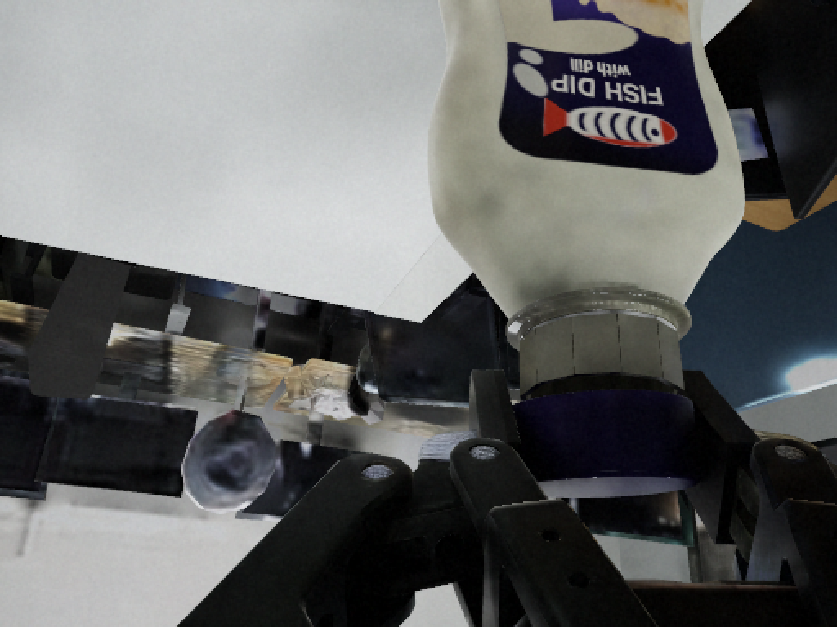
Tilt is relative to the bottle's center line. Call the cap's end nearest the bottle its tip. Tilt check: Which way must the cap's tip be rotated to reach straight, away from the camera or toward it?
The tip must be rotated 5.1° away from the camera.
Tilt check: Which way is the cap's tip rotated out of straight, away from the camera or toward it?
The tip is rotated 5.1° toward the camera.
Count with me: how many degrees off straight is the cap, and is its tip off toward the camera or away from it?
5.1 degrees, toward the camera.
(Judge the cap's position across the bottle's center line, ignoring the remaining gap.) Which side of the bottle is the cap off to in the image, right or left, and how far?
Left, 1.8 mm
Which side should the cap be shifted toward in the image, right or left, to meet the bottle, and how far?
Right, 1.8 mm
